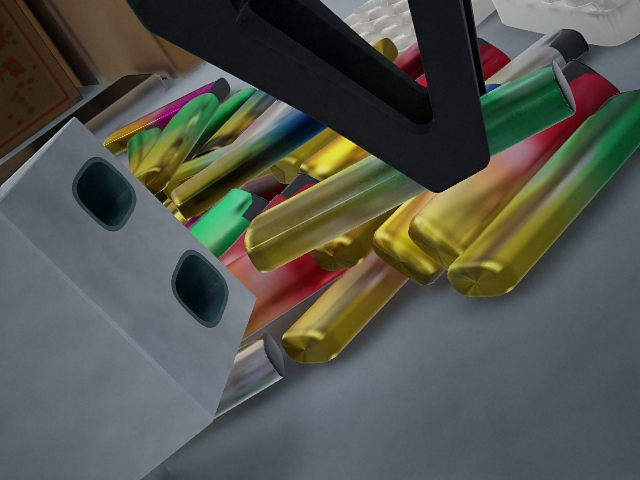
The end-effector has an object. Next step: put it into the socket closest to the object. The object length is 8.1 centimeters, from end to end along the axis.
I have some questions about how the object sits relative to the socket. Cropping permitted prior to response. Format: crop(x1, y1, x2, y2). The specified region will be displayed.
crop(140, 110, 440, 410)
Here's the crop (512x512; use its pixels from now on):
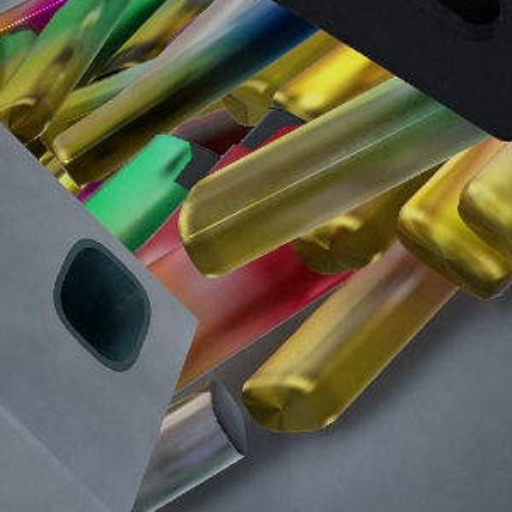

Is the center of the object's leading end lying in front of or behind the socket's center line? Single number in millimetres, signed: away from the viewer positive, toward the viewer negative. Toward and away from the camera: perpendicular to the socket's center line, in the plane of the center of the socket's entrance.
6.1

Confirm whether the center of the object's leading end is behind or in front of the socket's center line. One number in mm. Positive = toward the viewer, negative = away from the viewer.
-6.1

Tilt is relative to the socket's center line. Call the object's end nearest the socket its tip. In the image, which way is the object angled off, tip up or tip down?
Tip up

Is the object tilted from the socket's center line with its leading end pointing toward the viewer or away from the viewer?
Toward

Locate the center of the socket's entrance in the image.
[103, 303]

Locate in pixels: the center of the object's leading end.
[197, 234]

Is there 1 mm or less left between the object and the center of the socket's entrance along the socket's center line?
No

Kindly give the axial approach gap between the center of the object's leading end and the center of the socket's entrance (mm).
14.7

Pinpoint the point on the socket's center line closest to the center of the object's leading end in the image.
[179, 239]

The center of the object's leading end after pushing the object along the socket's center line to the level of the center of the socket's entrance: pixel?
[123, 297]
